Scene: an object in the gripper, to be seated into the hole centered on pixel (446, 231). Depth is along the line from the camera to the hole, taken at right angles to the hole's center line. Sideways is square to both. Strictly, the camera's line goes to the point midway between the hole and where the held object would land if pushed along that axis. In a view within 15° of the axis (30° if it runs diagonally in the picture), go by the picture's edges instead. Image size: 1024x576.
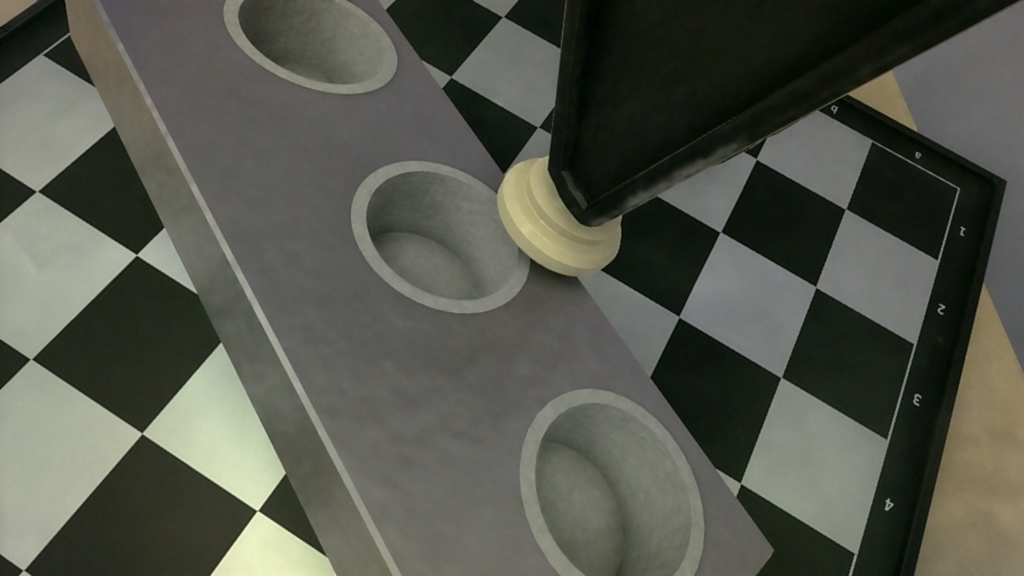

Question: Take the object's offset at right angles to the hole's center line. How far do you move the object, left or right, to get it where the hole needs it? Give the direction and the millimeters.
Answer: 15.7 mm left
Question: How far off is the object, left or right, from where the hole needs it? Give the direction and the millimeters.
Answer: 15.7 mm right
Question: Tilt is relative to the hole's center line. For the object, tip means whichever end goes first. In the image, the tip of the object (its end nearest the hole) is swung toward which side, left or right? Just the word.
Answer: left
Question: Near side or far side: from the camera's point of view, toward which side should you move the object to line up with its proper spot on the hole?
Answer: Near side
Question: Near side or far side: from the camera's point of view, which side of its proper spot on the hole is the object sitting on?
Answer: Far side
